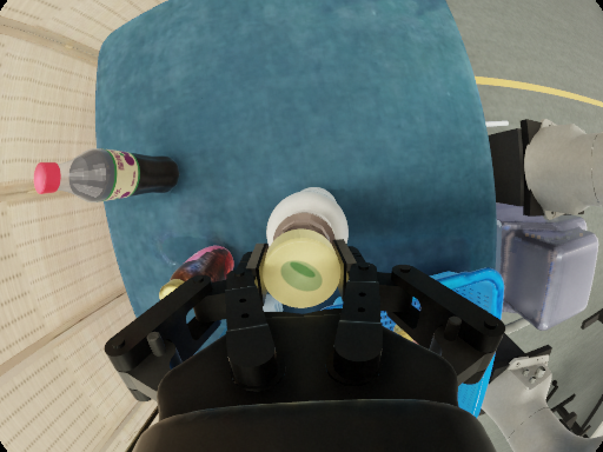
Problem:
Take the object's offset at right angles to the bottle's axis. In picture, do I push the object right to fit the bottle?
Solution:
No
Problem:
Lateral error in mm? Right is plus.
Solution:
1 mm
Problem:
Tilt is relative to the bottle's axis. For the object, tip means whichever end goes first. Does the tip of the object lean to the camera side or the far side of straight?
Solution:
It leans to the camera side, by 4°.
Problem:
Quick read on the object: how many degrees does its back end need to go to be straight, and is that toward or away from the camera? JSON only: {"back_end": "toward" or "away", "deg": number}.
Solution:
{"back_end": "toward", "deg": 4}
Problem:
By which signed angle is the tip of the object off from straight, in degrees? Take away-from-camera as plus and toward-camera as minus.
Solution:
-4°
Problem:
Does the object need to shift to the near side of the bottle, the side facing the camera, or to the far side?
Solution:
near
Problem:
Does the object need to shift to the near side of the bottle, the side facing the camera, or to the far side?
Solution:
near
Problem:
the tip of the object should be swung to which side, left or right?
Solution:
right
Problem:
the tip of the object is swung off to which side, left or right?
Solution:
left
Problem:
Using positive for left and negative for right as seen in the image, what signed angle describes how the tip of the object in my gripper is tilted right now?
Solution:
8°
